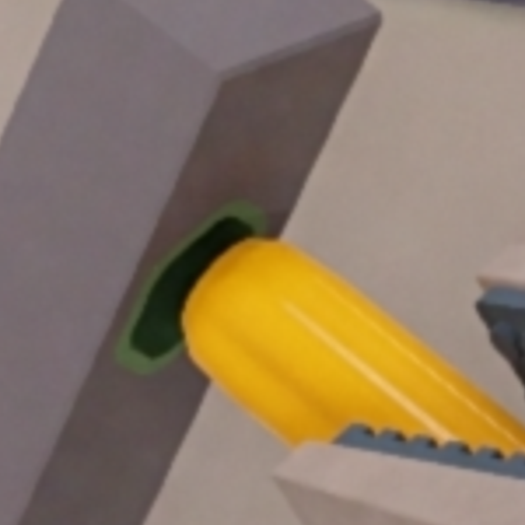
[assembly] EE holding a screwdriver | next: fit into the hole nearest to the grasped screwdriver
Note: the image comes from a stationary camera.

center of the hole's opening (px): (192, 287)
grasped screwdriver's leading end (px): (215, 280)
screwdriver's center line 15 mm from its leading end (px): (355, 394)
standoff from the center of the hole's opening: 2 mm
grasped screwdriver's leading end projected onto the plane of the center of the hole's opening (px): (193, 262)

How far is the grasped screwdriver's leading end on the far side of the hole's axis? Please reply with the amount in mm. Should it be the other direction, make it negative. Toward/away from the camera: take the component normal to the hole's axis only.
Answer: -3

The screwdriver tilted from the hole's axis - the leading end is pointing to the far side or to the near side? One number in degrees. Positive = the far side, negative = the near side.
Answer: -2
